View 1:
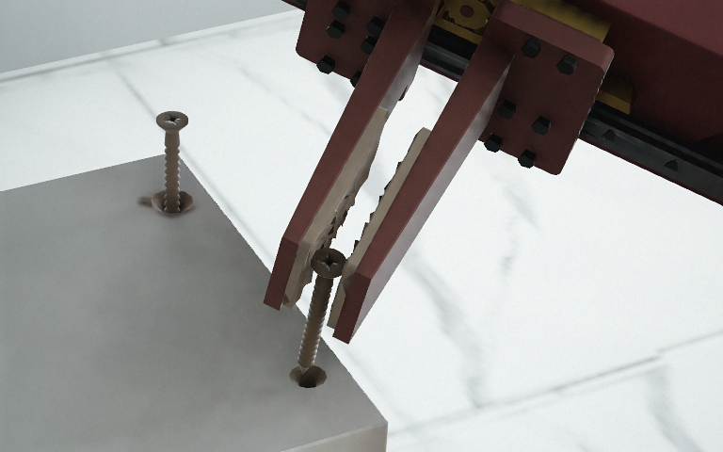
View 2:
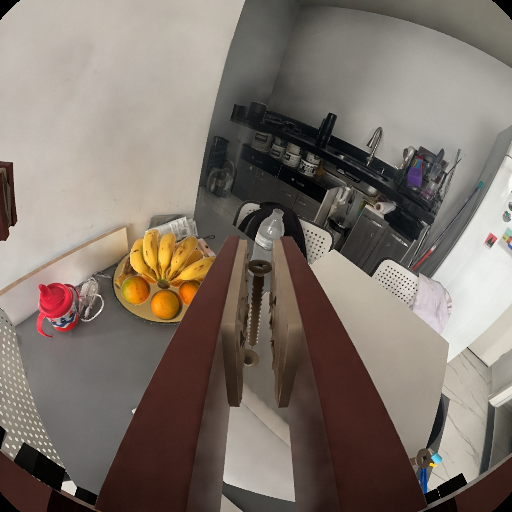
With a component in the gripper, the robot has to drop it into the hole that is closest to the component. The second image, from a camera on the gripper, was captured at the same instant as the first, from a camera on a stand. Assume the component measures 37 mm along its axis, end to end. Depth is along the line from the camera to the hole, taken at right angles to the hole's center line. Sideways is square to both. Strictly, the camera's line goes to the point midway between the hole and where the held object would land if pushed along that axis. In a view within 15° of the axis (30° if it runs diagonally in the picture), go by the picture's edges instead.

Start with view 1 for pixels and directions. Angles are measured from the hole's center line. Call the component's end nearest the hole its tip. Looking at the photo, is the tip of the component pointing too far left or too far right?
It's pointing too far left.

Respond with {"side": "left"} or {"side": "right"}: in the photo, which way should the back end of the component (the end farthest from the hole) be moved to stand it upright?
{"side": "left"}

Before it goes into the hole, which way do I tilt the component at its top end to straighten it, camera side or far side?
Far side

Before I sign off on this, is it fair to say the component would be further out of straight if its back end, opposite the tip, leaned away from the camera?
No

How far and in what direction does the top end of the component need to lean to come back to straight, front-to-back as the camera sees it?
14° away from the camera

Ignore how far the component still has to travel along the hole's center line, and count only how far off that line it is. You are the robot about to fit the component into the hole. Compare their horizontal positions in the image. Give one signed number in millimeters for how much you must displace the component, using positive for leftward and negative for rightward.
-1.1 mm

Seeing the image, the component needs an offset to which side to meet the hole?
The right

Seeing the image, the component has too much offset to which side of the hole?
The left

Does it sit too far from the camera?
No.

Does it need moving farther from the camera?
Yes.

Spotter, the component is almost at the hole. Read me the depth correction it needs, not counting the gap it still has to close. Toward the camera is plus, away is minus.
-2.1 mm
